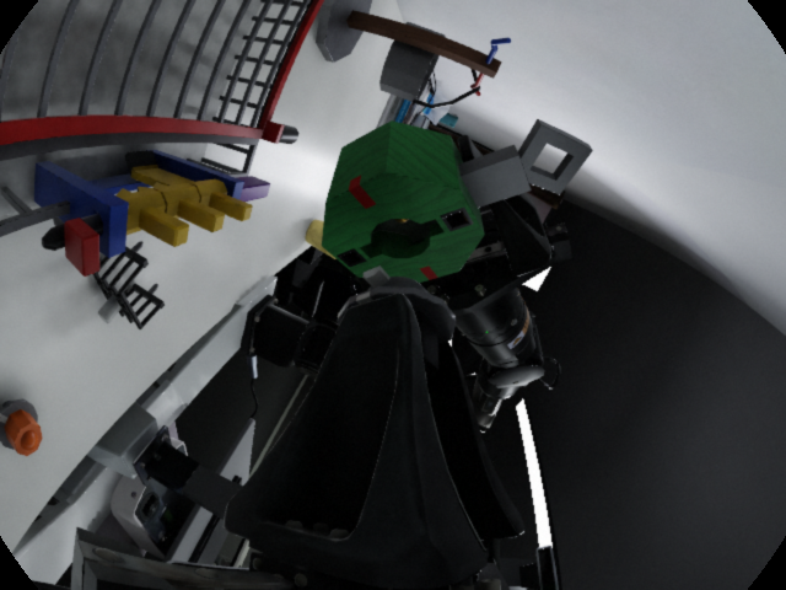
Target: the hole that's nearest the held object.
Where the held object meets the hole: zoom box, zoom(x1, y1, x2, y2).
zoom(320, 200, 470, 350)
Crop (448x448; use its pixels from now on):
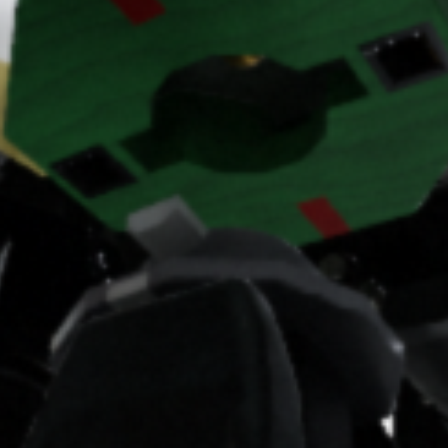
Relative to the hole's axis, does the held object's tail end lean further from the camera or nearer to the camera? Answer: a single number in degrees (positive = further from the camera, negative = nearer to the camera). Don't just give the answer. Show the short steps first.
If it were straight, the held object would be seen about 58° from end-on
It's seen about 51° from end-on
Its tail end leans 58 - 51 = 7° nearer to the camera, so its leading end points further from the camera
Final answer: -7
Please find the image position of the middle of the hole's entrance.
(240, 118)
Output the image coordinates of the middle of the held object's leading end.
(230, 282)
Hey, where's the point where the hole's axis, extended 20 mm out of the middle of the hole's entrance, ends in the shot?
(234, 233)
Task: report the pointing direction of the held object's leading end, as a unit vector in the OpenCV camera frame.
[0.04, -0.77, 0.63]
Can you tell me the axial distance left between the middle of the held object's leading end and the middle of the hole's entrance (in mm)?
27.3 mm
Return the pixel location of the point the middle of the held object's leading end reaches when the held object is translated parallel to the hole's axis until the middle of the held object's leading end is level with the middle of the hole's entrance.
(238, 119)
